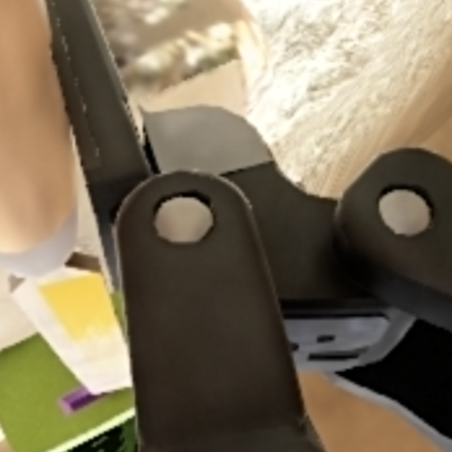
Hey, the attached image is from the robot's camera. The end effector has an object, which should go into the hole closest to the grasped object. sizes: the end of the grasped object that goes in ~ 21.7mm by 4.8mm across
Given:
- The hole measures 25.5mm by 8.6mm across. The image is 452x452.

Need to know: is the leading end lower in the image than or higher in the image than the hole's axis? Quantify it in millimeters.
Higher, 3.7 mm
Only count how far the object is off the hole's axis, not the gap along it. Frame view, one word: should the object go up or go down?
down
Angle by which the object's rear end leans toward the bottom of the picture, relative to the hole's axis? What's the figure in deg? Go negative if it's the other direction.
-1
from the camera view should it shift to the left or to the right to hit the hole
to the left
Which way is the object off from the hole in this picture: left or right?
right
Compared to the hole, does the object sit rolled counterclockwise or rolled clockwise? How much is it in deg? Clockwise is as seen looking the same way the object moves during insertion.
Clockwise, 16 degrees
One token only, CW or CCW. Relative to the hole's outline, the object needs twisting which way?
CCW
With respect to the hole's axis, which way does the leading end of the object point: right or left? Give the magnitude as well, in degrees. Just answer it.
Right, 1 degree
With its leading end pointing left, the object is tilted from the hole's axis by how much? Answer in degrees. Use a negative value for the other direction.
-1
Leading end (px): [113, 385]
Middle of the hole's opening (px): [88, 394]
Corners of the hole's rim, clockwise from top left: [61, 398], [106, 374], [115, 389], [69, 413]
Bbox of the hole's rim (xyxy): [61, 374, 115, 413]
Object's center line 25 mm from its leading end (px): [108, 377]
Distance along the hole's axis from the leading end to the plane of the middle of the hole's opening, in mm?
Can't tell exactly from nearly end-on: probably 0 to 12 mm. A side view would help.
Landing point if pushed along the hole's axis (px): [113, 385]
